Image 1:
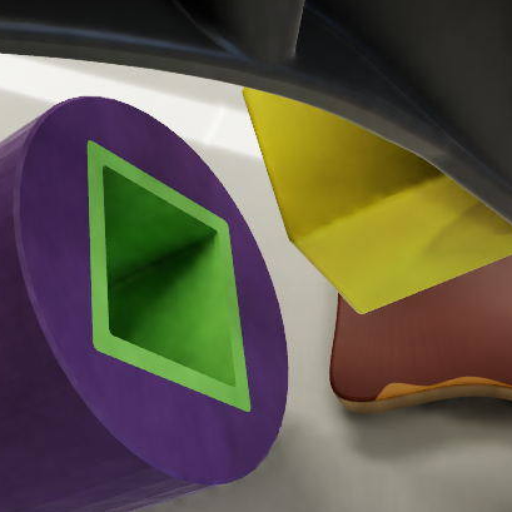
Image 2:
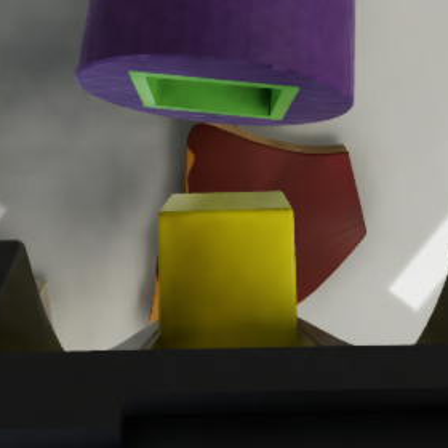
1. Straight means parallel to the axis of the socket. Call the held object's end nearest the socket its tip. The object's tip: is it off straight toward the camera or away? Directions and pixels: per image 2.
Toward, by 11.8°.
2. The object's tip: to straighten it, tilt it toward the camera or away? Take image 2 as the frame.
Away, by 11.8°.
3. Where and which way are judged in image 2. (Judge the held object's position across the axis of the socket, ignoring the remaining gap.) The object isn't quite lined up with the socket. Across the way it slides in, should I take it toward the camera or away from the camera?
toward
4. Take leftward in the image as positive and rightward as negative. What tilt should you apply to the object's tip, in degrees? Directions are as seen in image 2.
-7.1°
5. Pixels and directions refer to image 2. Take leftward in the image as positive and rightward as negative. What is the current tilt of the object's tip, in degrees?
7.1°
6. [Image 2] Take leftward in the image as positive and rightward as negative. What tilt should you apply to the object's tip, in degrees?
-7.1°
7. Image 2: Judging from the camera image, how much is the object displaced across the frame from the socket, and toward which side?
5.3 mm toward the right
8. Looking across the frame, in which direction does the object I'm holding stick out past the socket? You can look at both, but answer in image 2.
To the right.
